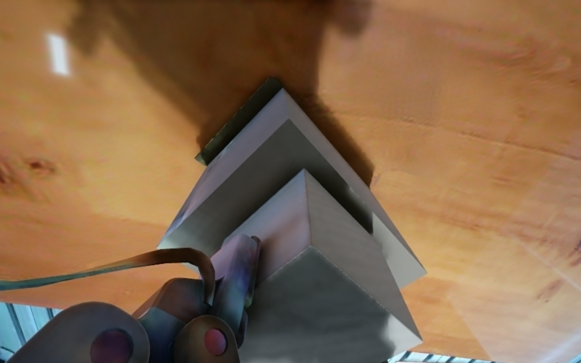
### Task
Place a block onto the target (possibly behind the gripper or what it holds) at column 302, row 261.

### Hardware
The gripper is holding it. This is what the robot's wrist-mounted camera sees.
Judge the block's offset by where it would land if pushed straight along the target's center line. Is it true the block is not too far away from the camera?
Yes
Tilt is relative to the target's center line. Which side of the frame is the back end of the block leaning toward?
Left
